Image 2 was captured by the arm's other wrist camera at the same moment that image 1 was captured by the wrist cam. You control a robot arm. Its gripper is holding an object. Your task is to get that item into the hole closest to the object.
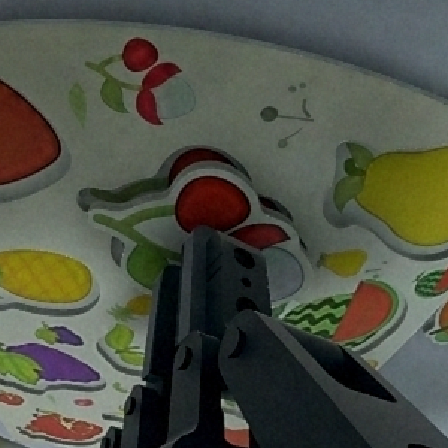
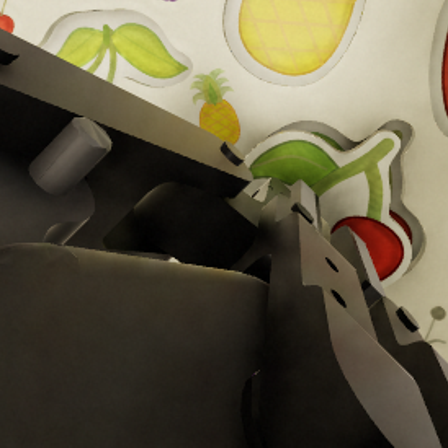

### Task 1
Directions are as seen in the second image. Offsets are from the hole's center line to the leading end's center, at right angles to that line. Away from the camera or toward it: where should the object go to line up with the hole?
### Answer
Toward it

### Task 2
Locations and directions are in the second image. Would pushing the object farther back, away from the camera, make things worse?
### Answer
Yes

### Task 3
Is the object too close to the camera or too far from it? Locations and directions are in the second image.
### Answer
Too far

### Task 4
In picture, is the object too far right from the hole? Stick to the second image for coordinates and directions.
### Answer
No

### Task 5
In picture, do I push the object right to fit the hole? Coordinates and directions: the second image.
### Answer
Yes
